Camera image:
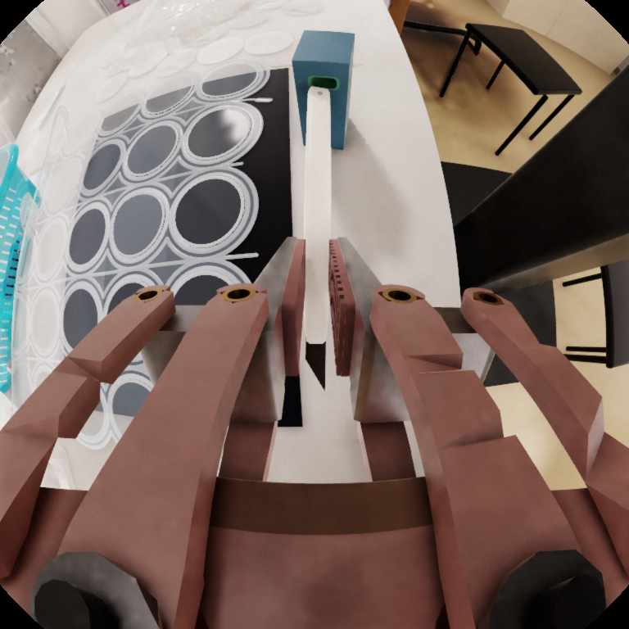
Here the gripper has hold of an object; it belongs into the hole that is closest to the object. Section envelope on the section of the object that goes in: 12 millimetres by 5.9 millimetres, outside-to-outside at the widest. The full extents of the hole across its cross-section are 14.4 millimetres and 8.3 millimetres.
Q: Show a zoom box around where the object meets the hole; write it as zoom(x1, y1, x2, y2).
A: zoom(260, 50, 360, 150)
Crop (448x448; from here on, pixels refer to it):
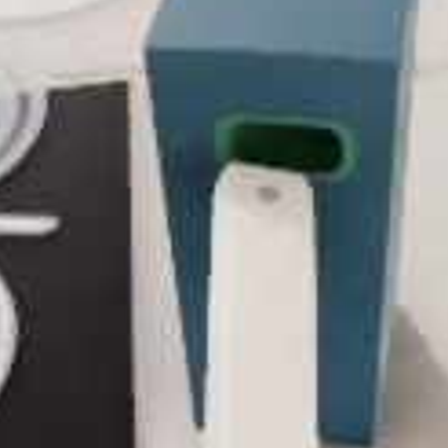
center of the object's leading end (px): (263, 176)
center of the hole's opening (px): (284, 147)
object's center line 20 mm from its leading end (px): (262, 278)
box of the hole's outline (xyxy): [227, 121, 342, 173]
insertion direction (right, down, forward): [0.16, -0.99, 0.06]
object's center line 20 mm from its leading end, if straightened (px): (238, 279)
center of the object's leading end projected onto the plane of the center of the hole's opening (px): (268, 160)
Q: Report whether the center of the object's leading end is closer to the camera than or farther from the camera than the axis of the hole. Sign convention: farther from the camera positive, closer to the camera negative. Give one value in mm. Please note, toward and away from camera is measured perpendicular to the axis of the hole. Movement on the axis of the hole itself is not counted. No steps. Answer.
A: 2.9
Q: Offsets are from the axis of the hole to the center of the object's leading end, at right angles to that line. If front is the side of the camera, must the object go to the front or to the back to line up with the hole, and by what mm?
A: To the front, 2.9 mm.
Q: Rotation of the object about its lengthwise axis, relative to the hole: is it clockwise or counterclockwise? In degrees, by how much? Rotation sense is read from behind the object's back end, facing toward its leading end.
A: 15° clockwise
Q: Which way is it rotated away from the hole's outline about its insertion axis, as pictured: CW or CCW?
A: CW
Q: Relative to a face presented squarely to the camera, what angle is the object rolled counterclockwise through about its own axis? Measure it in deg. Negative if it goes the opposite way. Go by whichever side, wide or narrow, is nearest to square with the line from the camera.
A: -13
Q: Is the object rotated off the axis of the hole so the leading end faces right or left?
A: left
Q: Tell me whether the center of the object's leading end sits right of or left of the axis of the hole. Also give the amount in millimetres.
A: 1.7 mm left
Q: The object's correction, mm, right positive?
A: 1.7 mm
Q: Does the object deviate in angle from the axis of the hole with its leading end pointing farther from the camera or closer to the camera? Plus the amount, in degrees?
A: 3° farther
